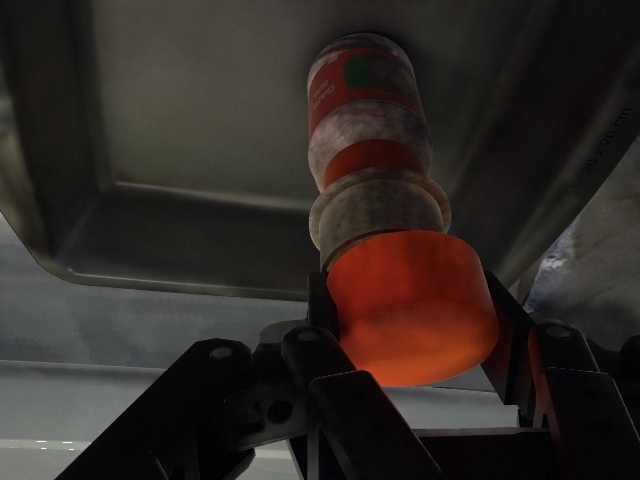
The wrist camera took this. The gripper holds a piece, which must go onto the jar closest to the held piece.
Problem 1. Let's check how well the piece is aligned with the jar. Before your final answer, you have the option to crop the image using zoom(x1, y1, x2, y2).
zoom(260, 110, 550, 400)
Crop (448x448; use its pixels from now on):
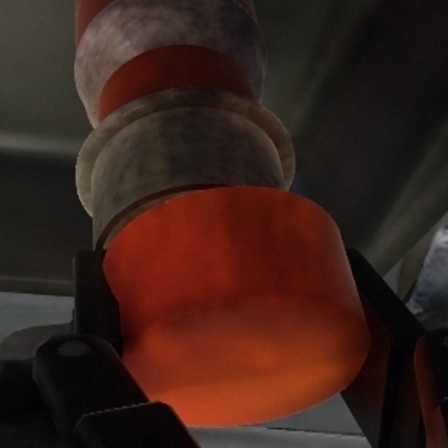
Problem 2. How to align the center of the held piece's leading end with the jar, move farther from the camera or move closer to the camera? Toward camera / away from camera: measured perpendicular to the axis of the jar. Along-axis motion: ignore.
Farther
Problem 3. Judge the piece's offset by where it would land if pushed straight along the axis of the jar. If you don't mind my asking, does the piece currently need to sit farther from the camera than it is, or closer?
farther
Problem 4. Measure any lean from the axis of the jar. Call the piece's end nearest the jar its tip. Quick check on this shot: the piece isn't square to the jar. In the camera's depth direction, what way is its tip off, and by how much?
Toward the camera, 6°
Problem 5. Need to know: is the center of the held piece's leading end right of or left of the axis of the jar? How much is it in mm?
4.3 mm right
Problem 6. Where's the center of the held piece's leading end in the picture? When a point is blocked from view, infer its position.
(220, 262)
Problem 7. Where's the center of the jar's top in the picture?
(196, 257)
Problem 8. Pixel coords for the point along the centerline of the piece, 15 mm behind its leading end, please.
(233, 333)
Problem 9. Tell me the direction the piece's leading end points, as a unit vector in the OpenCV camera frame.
[-0.06, -0.77, 0.64]
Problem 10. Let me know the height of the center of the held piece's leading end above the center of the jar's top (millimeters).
3.4
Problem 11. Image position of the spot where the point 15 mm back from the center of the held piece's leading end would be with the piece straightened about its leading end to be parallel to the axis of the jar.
(232, 328)
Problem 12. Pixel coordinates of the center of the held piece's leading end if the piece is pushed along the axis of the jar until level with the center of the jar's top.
(218, 248)
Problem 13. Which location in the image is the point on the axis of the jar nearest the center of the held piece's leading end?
(198, 271)
